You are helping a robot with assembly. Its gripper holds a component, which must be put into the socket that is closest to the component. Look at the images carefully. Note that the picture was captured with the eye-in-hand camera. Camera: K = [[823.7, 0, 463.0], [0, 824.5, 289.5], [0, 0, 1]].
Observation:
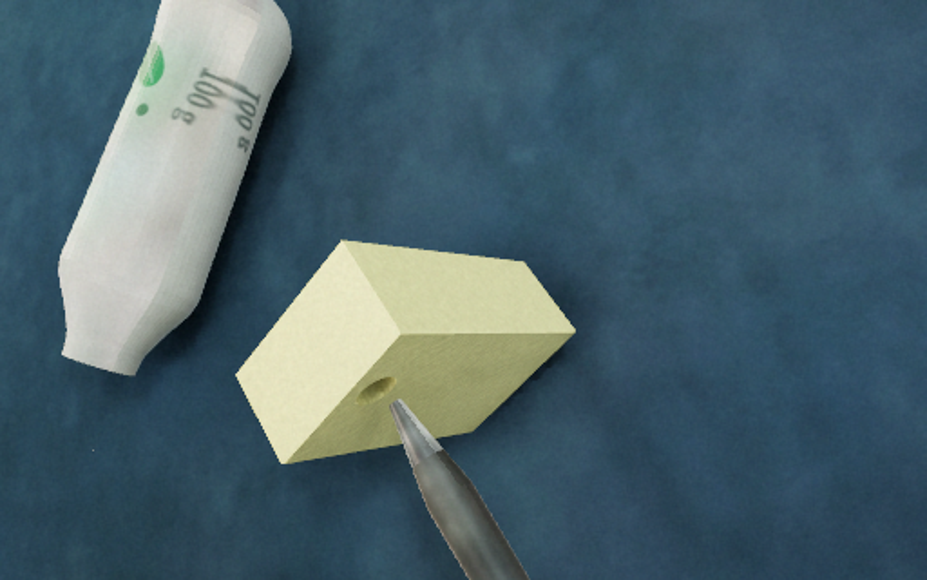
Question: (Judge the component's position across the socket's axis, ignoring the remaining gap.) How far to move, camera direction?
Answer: 3.5 mm toward the camera.
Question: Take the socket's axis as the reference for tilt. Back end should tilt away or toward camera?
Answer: toward
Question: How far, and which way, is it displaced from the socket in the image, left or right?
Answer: 1.9 mm right
